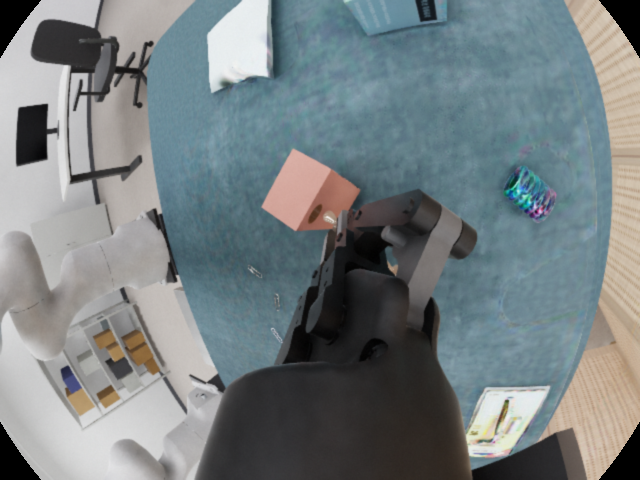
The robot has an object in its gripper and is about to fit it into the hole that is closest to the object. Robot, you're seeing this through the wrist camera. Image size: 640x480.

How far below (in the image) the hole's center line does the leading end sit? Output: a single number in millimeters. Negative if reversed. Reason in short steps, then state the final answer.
Leading end at [325, 213], hole at [315, 214]
Gap along the axis ≈ 7.1 mm
Pushed straight in, it lands at [317, 208]
Its miss has a component of 5.7 px toward the top of the picture
Scale that way ≈ 1.37 px/mm
Offset = 5.7 / 1.37 = 4.2 mm
Final answer: -4.2

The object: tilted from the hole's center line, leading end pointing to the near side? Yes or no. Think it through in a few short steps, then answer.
If it were straight, the object would be seen about 73° from end-on
It's seen about 69° from end-on
Its rear end leans 73 - 69 = 4° to the near side, so its leading end points to the far side
Final answer: no

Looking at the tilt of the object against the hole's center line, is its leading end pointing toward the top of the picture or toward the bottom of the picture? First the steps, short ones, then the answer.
Leading end at [325, 213]
50 mm back along its center line: [379, 258]
If it were straight, that would be at [384, 252]
The difference has a component of 7.7 px toward the bottom of the picture
At about 1.48 px/mm, that's 7.7 / 1.48 = 5.2 mm
Its rear end leans asin(5.2 / 50) = 6° that way, so its leading end points toward the top of the picture
Final answer: up

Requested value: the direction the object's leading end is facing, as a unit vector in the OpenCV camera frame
[-0.72, -0.62, 0.32]

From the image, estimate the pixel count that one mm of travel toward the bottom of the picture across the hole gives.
1.4

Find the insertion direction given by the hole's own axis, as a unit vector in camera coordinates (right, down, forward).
[-0.80, -0.55, 0.26]
